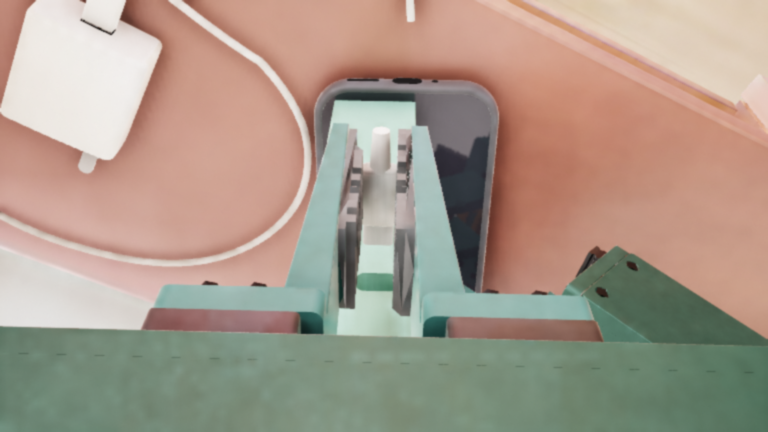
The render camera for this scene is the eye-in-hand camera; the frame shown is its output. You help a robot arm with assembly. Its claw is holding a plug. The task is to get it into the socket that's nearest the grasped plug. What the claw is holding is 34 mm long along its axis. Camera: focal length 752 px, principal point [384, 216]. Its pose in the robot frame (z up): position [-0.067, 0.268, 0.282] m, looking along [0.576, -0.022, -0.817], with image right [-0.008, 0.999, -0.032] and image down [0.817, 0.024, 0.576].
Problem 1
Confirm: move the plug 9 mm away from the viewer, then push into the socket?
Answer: No. Tilt the plug's rear end 3° toward the viewer, pivoting on its leading end. Then make that move, and push it straight in.
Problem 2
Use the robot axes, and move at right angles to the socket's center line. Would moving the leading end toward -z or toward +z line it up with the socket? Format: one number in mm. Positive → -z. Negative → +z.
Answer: 9
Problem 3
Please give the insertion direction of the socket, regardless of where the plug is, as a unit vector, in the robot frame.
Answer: [1.00, 0.00, 0.00]
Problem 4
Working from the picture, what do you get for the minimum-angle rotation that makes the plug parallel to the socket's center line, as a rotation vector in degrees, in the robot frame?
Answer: [0, 3, 1]
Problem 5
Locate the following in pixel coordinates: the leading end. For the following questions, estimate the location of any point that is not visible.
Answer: [377, 243]
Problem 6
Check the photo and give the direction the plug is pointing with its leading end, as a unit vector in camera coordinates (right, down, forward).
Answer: [-0.03, 0.85, 0.53]
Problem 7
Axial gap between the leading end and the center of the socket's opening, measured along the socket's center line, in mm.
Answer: 21 mm
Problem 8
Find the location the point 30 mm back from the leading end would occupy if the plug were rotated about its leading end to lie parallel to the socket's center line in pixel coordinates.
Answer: [378, 148]
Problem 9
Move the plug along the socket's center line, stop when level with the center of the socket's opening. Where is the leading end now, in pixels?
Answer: [377, 301]
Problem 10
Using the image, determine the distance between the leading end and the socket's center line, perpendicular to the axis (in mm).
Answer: 9 mm
